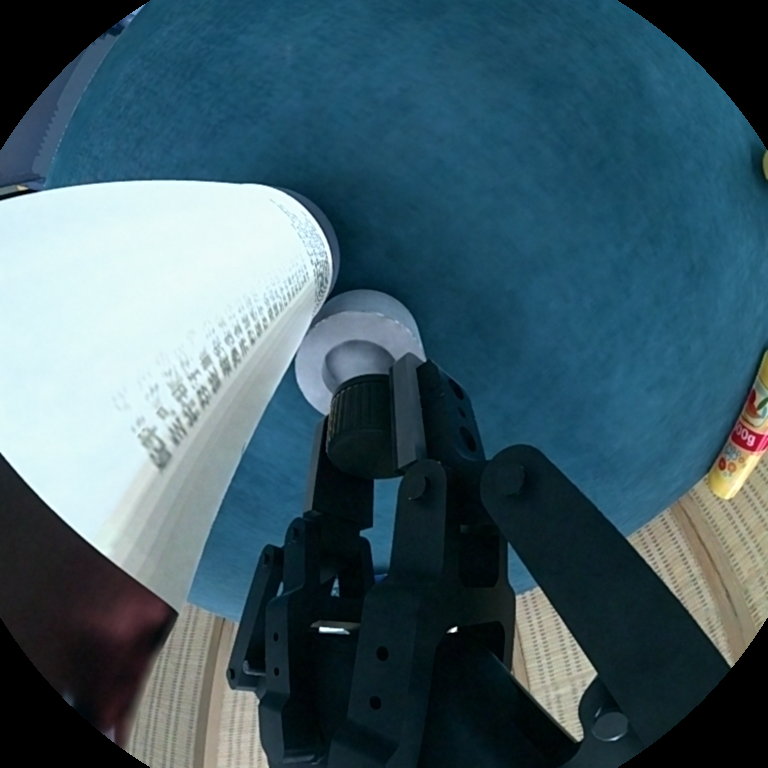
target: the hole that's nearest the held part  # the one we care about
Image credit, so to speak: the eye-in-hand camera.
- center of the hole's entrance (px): [360, 374]
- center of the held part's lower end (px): [377, 406]
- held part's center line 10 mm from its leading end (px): [377, 431]
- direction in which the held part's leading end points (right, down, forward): [-0.02, -0.70, 0.71]
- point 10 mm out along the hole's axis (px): [358, 387]
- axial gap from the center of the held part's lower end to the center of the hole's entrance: 2.82 cm
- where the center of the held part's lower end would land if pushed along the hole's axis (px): [378, 364]
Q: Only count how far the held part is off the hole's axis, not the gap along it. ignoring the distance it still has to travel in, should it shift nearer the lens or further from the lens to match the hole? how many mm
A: further from the lens, 5.2 mm
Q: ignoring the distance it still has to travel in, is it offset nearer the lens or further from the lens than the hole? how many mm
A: nearer the lens, 5.2 mm
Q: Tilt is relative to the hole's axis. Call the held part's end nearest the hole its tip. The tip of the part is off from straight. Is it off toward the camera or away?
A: toward
